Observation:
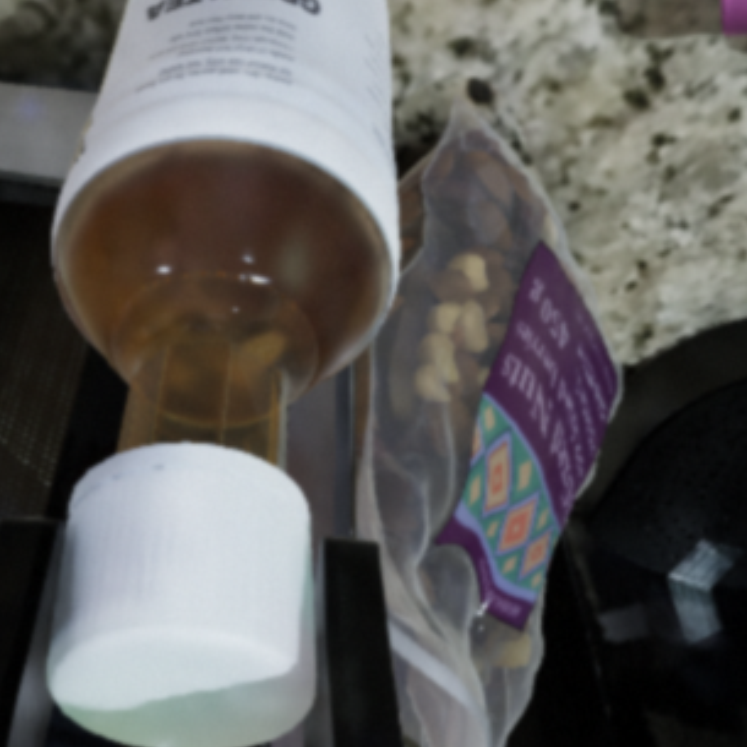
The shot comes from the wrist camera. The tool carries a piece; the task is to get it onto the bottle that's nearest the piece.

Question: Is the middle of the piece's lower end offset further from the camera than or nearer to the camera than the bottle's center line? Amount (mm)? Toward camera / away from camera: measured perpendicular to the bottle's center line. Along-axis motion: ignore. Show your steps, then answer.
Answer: Leading end at (189, 517), bottle at (198, 498)
Gap along the axis ≈ 16.4 mm
Pushed straight on, it lands at (201, 423)
Its miss has a component of 75.0 px nearer to the camera
Scale that way ≈ 4.75 px/mm
Offset = 75.0 / 4.75 = 15.8 mm
Final answer: 15.8 mm nearer
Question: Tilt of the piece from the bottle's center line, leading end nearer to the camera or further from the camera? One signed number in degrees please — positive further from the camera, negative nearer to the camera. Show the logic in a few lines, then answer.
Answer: Leading end at (189, 517)
20 mm back along its center line: (175, 664)
If it were straight, that would be at (172, 656)
The difference has a component of 8.2 px further from the camera
At about 4.83 px/mm, that's 8.2 / 4.83 = 1.7 mm
Its back end leans asin(1.7 / 20) = 5° that way, so its leading end points nearer to the camera
Final answer: -5
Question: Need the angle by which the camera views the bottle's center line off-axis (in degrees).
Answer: 50
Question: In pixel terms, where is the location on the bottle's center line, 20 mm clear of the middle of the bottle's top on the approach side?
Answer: (184, 613)
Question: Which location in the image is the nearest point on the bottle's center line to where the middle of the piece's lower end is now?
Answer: (187, 591)
